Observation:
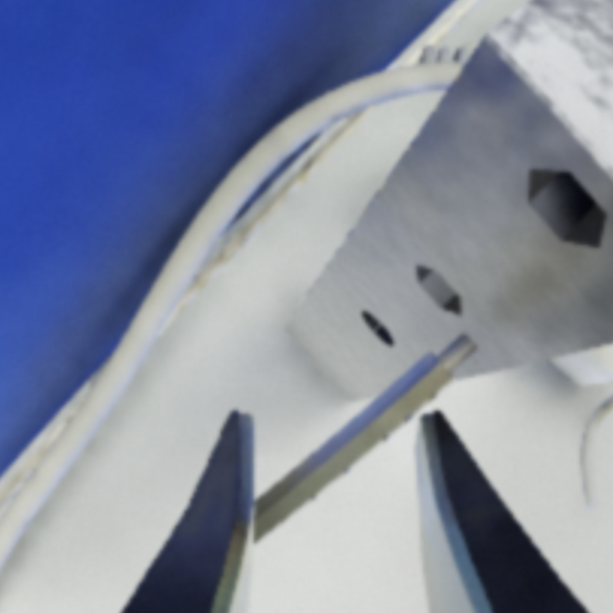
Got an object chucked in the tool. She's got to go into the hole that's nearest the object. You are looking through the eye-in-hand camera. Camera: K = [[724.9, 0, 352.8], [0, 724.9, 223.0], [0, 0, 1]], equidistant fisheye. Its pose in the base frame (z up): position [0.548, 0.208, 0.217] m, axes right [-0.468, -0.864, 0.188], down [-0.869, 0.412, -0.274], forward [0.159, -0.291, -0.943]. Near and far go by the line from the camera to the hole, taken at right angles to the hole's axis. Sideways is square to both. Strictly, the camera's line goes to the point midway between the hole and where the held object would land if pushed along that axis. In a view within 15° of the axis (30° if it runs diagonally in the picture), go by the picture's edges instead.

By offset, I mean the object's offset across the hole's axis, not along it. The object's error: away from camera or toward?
Toward the camera.

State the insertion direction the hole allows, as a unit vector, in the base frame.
[0.24, -0.97, 0.00]

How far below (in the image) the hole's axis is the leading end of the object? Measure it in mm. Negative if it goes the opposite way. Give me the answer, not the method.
8.0

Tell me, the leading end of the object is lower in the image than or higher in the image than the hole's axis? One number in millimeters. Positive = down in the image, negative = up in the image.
8.0

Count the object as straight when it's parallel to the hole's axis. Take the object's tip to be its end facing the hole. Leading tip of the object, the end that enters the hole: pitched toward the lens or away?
Toward the lens

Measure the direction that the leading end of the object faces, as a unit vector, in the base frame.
[0.23, -0.92, 0.31]

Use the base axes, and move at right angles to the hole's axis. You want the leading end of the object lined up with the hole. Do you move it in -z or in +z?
-z

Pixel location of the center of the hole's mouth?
(438, 290)

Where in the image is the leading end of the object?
(471, 340)

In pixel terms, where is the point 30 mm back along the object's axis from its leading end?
(305, 483)

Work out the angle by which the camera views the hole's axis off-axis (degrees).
70°

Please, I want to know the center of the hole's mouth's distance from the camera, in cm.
10.0 cm

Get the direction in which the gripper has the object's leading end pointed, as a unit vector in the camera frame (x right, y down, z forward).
[0.74, -0.67, 0.01]

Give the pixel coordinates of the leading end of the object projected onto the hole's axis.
(427, 300)

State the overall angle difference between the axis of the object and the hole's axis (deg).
18°
